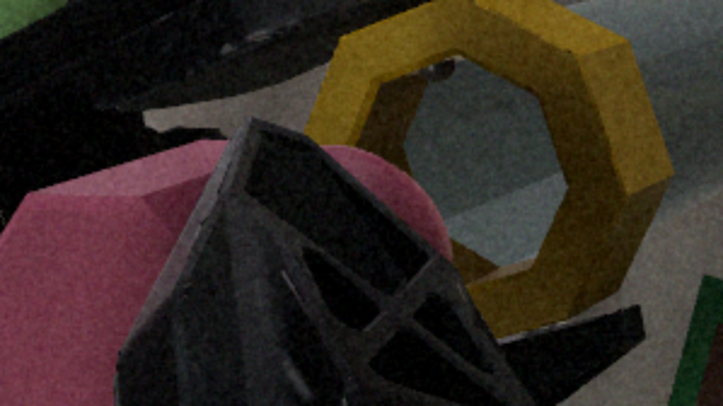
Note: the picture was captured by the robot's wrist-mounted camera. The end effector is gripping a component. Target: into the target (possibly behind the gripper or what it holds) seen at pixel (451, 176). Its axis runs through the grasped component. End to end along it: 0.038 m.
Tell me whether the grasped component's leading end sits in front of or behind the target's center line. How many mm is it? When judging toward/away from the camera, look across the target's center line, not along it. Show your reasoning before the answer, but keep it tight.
Leading end at [366, 254], target at [451, 176]
Gap along the axis ≈ 25.3 mm
Pushed straight in, it lands at [484, 205]
Its miss has a component of 19.3 px toward the viewer
Scale that way ≈ 8.72 px/mm
Offset = 19.3 / 8.72 = 2.2 mm
So: in front, 2.2 mm
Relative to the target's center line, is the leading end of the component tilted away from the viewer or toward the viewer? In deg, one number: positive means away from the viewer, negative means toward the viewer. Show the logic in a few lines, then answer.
If it were straight, the component would be seen about 31° from end-on
It's seen about 36° from end-on
Its rear end leans 36 - 31 = 5° away from the viewer, so its leading end points toward the viewer
So: -5
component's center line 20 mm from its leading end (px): [236, 311]
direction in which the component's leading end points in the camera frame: [0.59, -0.22, 0.78]
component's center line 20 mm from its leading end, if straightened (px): [251, 302]
